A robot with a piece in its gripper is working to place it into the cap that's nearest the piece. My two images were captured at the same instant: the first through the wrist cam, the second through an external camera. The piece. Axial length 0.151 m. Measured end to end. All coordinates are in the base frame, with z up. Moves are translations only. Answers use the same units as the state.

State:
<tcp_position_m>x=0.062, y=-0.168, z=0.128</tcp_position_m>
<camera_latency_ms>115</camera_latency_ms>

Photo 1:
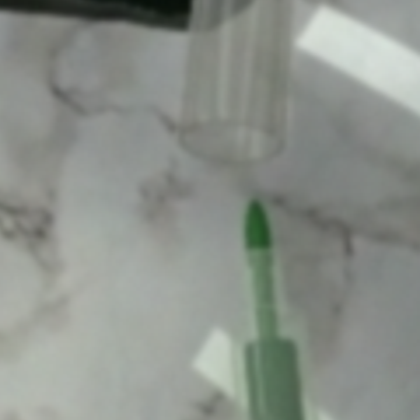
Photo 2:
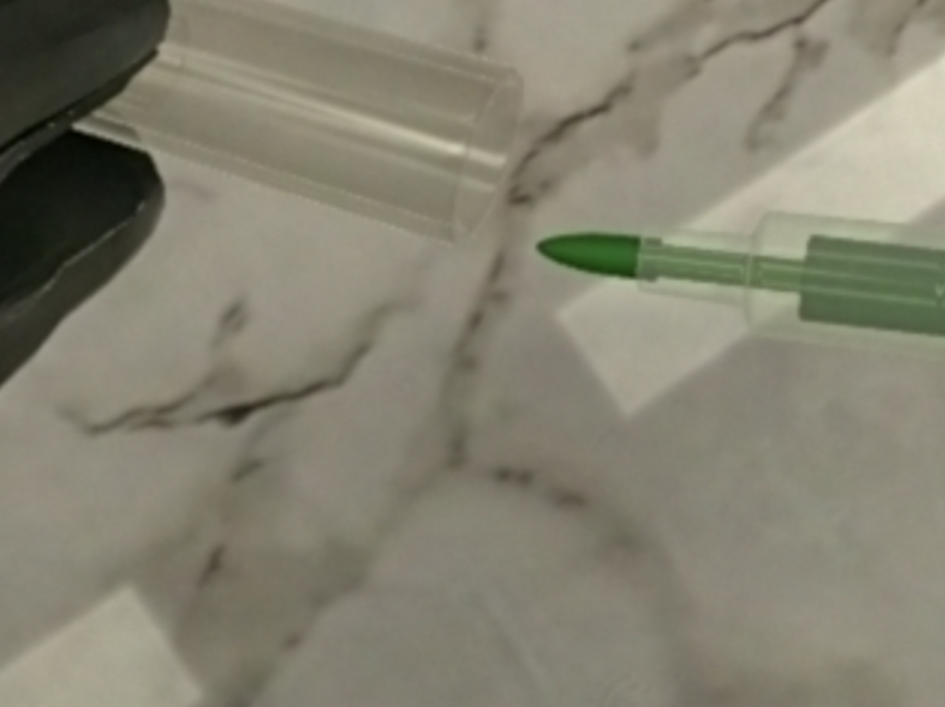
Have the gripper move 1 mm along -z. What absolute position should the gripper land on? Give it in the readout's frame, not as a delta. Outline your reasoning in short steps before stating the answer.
Now at x=0.062, y=-0.168, z=0.128
Move by x=0.000, y=0.000, z=-0.001
x: 0.062 + 0.000 = 0.062
y: -0.168 + 0.000 = -0.168
z: 0.128 - 0.001 = 0.127
Answer: x=0.062, y=-0.168, z=0.127
